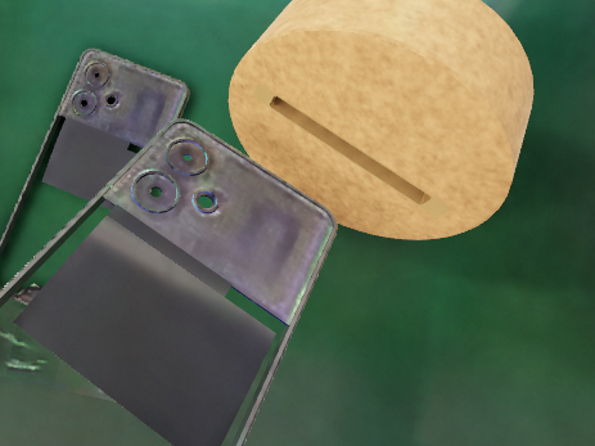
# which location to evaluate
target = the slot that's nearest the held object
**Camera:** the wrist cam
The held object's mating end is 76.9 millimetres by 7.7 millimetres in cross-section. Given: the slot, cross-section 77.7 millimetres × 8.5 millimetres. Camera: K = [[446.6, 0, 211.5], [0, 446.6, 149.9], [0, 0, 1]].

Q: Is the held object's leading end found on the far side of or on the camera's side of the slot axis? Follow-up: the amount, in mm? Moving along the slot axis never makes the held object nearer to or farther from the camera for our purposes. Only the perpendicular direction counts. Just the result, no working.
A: 2.3 mm to the camera's side
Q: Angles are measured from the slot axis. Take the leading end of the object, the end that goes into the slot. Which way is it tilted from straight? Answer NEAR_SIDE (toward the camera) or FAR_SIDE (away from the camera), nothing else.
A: FAR_SIDE
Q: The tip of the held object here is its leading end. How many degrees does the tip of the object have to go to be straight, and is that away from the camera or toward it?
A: 9°, toward the camera
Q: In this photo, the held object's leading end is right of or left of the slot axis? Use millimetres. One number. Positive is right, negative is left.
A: -27.9
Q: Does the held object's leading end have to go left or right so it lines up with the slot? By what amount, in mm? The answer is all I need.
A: 27.9 mm right
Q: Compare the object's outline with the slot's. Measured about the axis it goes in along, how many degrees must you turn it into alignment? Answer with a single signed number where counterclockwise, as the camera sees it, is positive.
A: -2 degrees
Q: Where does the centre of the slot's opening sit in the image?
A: (347, 150)
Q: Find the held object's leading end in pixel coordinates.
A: (256, 167)
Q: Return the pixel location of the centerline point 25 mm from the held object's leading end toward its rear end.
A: (226, 210)
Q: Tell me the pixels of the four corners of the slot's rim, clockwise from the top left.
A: (274, 94), (432, 198), (420, 205), (268, 105)
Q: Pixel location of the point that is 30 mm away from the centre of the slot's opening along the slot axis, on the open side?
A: (318, 201)
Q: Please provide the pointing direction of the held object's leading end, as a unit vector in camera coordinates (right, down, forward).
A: [0.49, -0.60, 0.63]
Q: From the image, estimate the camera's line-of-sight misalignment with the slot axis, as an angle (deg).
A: 50
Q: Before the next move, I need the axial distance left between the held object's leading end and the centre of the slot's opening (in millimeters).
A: 32.9
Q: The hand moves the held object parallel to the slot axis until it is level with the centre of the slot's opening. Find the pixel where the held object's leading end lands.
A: (292, 114)
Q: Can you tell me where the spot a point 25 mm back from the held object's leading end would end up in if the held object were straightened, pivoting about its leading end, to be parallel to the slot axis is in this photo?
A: (223, 214)
